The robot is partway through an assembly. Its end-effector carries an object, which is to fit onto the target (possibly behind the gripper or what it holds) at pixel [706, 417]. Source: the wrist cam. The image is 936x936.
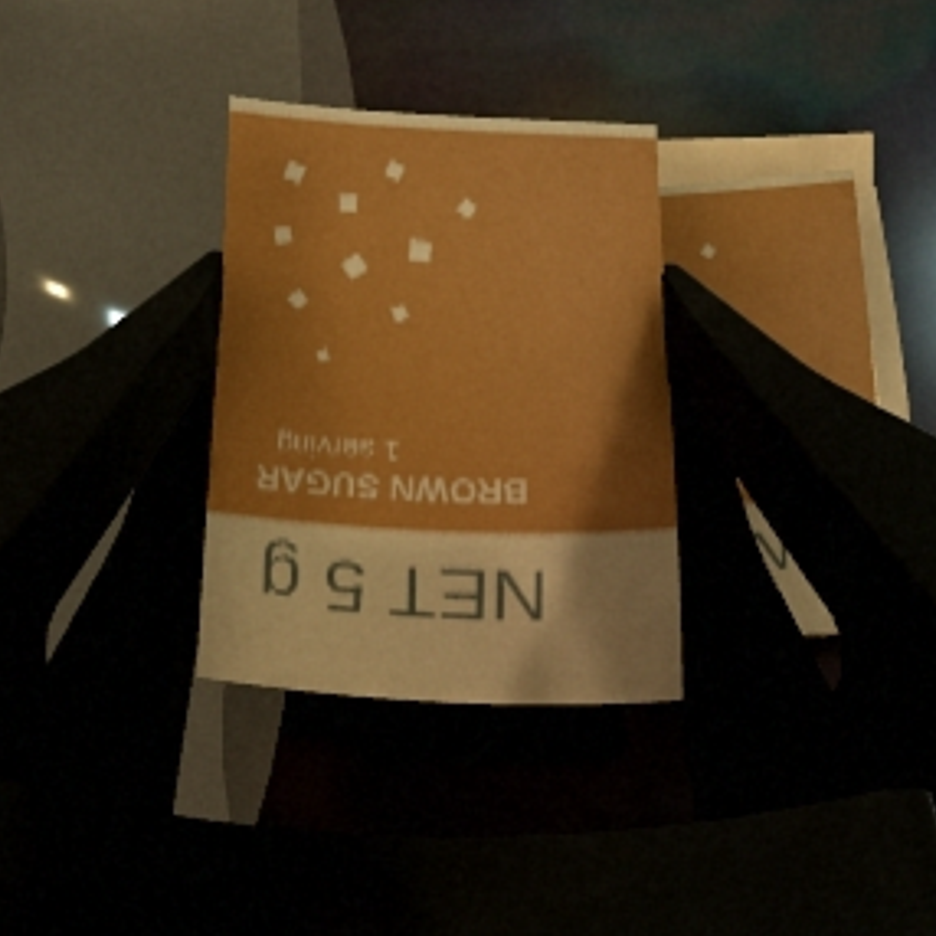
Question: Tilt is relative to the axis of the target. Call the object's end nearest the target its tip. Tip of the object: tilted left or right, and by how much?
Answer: Left by 5°
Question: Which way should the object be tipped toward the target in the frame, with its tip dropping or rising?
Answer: dropping
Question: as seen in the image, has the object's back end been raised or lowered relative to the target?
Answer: it's been lowered.
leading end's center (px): (471, 406)
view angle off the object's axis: 5°
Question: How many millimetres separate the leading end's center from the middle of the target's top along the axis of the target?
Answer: Unclear when looking along the axis: about 15 to 29 mm. A look from the side would settle it.
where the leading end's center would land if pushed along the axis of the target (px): (482, 431)
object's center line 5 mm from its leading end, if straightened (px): (468, 399)
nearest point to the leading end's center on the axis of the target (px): (737, 389)
